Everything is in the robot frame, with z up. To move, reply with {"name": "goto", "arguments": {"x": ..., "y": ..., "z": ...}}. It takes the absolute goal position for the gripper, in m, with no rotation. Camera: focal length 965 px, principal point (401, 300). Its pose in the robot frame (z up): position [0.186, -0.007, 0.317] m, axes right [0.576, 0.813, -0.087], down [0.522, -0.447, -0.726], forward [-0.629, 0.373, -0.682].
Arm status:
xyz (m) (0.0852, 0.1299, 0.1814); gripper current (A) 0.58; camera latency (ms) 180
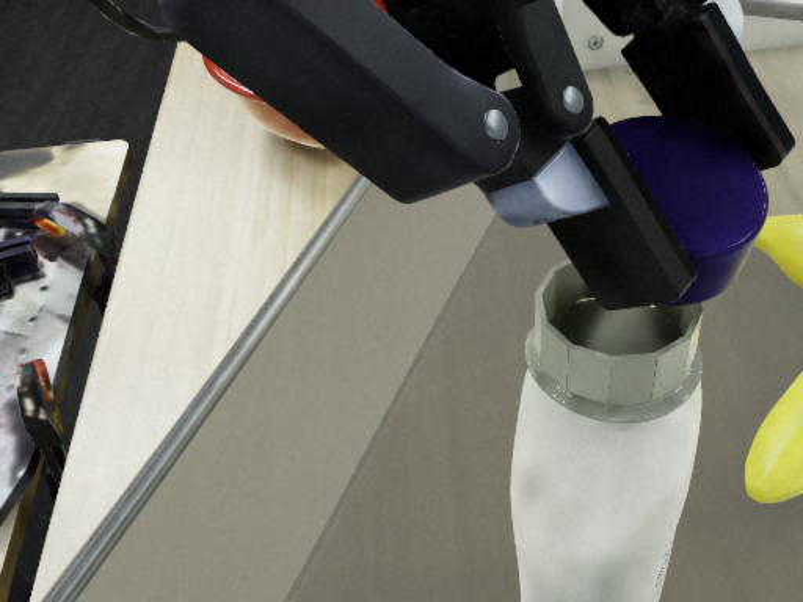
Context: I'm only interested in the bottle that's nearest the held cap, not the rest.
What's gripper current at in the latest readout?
0.58 A
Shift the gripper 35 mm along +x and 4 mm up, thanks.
{"name": "goto", "arguments": {"x": 0.1202, "y": 0.1299, "z": 0.1854}}
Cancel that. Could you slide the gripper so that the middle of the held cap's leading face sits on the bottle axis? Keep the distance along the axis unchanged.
{"name": "goto", "arguments": {"x": 0.0904, "y": 0.1157, "z": 0.1814}}
